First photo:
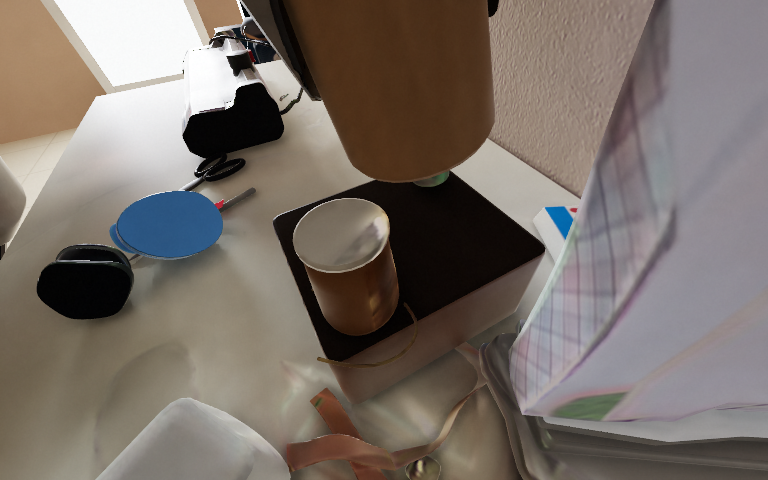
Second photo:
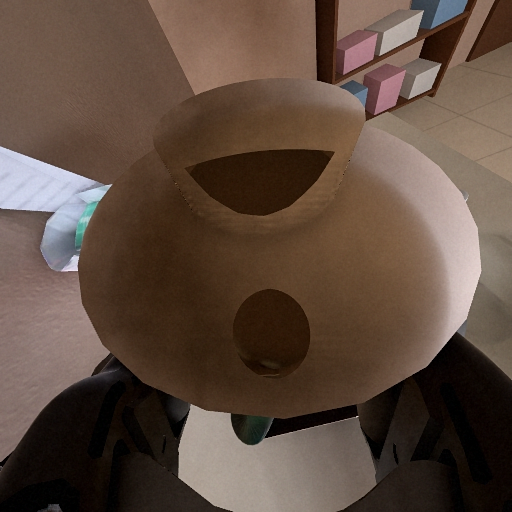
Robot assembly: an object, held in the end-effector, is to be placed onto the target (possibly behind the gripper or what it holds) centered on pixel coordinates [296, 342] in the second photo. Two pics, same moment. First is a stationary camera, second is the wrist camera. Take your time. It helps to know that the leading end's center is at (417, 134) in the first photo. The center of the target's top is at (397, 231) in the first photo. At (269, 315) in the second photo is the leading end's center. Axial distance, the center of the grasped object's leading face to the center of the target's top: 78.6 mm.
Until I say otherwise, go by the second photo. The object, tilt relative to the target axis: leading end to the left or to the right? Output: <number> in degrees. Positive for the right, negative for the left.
-14.3
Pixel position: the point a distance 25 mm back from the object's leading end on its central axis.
(269, 307)
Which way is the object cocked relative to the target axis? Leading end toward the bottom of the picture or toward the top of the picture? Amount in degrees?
down, 1.4°
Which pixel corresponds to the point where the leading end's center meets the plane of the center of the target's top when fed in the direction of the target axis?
(287, 327)
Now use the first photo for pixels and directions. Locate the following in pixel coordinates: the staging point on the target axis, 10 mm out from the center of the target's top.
(397, 220)
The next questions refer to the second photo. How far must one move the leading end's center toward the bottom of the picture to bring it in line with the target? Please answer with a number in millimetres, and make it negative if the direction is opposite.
15.7
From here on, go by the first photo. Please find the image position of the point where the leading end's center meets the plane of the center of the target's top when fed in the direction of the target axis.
(415, 244)
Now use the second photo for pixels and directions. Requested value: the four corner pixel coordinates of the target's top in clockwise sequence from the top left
(225, 307), (335, 265), (419, 402), (245, 444)
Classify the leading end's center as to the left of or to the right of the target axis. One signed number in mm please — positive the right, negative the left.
-8.2
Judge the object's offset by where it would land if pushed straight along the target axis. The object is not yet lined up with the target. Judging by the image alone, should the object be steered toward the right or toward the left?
Toward the right
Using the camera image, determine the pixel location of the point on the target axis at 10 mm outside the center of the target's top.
(295, 342)
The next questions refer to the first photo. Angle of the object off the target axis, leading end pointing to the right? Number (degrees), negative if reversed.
13.4
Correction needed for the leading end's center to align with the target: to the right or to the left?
left
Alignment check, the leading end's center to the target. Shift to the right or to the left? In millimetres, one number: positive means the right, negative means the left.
-12.0
